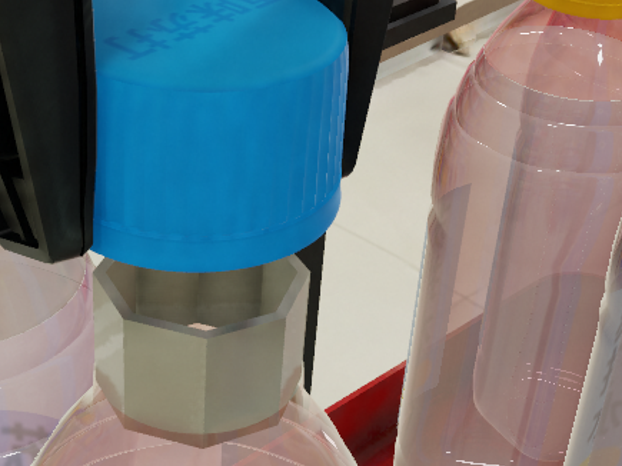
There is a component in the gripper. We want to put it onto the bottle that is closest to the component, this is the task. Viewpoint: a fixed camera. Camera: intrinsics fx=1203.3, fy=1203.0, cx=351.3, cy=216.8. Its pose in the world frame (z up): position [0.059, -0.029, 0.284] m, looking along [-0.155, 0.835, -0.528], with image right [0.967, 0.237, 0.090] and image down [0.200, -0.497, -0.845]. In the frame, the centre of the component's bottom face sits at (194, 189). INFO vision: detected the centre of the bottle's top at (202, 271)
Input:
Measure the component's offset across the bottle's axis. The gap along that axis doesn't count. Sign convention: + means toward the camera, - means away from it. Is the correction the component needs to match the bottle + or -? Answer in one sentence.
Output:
The correction is -.

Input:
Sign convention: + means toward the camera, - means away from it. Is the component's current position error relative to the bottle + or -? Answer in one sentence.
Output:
The error is +.

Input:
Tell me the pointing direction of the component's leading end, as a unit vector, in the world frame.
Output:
[0.01, 0.00, -1.00]
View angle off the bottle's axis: 55 degrees
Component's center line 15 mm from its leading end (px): (196, 60)
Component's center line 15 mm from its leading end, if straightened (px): (197, 60)
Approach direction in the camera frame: [-0.09, 0.84, 0.53]
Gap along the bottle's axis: 16.0 mm
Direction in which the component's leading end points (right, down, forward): [-0.09, 0.85, 0.52]

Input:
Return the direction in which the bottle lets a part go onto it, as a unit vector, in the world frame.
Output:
[0.00, 0.00, -1.00]

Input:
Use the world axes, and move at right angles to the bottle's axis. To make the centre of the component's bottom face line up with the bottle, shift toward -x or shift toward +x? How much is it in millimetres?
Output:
-x, 1.3 mm
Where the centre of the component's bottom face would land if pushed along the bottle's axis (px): (191, 310)

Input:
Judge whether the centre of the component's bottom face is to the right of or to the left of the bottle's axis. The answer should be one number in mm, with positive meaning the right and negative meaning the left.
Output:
-1.2

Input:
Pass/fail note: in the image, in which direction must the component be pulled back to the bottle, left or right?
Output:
Right

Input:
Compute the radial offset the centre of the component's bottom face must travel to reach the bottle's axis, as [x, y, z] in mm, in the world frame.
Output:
[-1.3, 7.6, 0.0]
